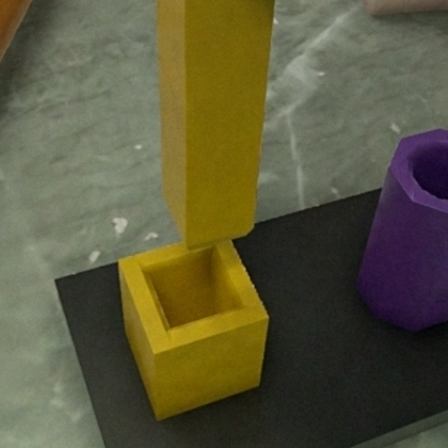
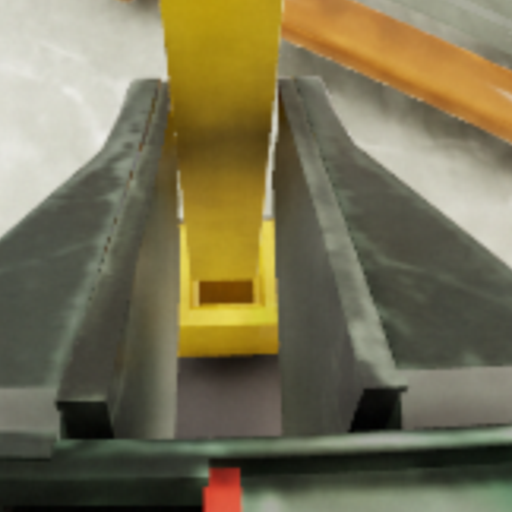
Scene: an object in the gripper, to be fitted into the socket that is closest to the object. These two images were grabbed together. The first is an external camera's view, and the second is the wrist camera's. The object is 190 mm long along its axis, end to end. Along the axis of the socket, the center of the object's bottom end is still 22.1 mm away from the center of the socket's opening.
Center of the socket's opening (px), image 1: [191, 287]
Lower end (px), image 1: [207, 221]
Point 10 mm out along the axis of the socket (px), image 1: [192, 259]
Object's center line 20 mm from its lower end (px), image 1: [209, 150]
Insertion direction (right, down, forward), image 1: [-0.06, 0.66, 0.74]
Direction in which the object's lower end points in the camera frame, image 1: [-0.06, 0.67, 0.74]
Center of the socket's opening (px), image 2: [226, 272]
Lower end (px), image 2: [222, 253]
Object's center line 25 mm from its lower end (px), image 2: [222, 209]
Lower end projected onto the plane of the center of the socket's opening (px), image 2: [223, 284]
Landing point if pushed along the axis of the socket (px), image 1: [205, 285]

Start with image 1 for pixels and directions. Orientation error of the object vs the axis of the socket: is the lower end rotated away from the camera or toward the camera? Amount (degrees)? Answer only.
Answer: 0 deg

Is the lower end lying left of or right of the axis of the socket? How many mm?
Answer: 3.0 mm right

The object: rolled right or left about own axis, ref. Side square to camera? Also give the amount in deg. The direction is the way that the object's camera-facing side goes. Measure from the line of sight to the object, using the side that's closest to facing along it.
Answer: 22 deg right
